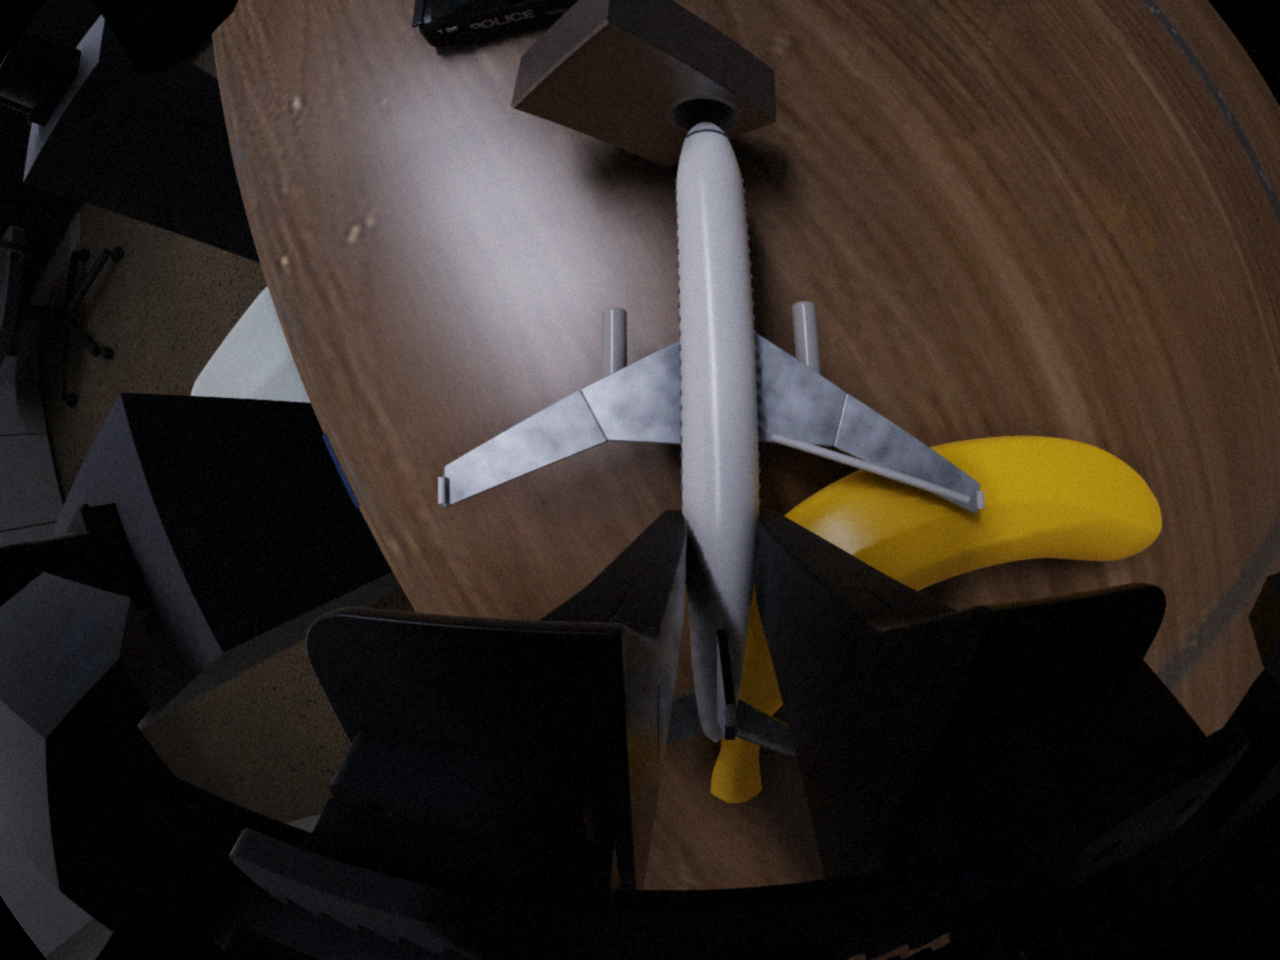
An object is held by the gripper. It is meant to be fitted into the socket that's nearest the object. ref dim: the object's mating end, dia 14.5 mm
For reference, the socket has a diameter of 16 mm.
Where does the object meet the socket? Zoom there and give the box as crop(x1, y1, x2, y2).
crop(570, 50, 830, 310)
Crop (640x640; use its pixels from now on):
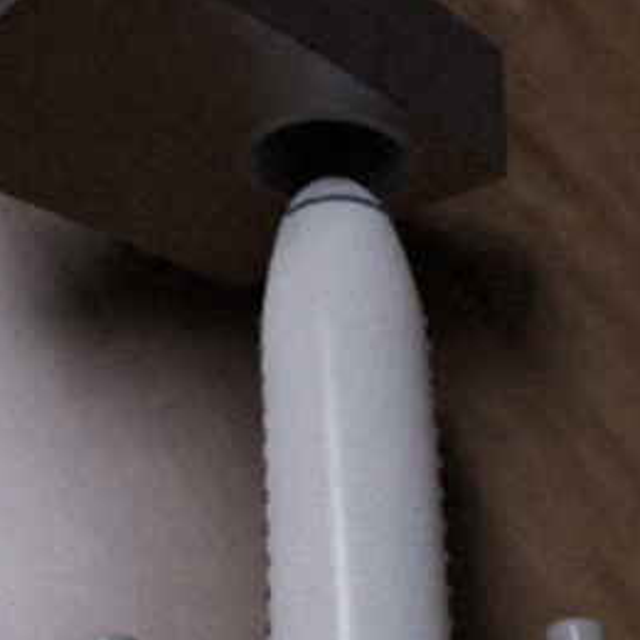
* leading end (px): (332, 185)
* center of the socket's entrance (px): (330, 164)
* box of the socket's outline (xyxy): [251, 120, 410, 204]
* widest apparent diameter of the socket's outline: 159 px
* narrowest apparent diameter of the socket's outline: 84 px
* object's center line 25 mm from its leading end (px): (349, 385)
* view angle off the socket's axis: 55 degrees
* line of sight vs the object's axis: 50 degrees
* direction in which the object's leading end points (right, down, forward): [-0.01, -1.00, 0.02]
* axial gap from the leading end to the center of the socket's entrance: 2.6 mm
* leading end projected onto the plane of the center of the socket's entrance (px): (332, 165)
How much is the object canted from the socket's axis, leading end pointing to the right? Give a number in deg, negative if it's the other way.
-5
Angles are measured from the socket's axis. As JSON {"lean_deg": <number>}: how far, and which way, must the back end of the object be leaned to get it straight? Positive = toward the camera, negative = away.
{"lean_deg": -6}
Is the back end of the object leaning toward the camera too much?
Yes
